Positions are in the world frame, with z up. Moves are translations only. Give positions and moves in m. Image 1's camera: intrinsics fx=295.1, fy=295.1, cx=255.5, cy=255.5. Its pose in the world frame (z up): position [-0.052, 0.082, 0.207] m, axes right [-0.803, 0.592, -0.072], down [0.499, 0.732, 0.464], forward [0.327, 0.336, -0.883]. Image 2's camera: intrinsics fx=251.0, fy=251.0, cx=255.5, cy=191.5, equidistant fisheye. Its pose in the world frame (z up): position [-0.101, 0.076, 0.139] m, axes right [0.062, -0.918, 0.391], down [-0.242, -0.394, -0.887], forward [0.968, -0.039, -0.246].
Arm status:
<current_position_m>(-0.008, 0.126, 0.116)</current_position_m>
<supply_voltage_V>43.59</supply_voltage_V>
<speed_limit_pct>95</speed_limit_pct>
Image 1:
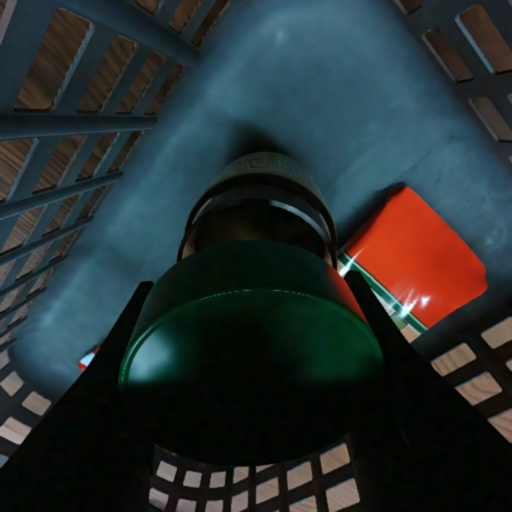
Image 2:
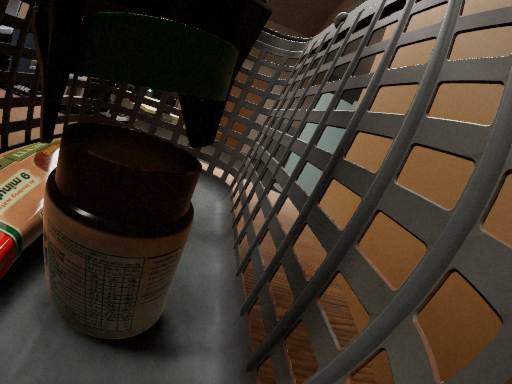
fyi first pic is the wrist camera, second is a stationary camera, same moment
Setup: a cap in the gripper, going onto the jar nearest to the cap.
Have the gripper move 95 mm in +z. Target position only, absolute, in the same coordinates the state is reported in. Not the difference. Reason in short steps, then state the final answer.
Now at (-0.008, 0.126, 0.116)
Move by (0.000, 0.000, 0.095)
x: -0.008 + 0.000 = -0.008
y: 0.126 + 0.000 = 0.126
z: 0.116 + 0.095 = 0.211
Answer: (-0.008, 0.126, 0.211)
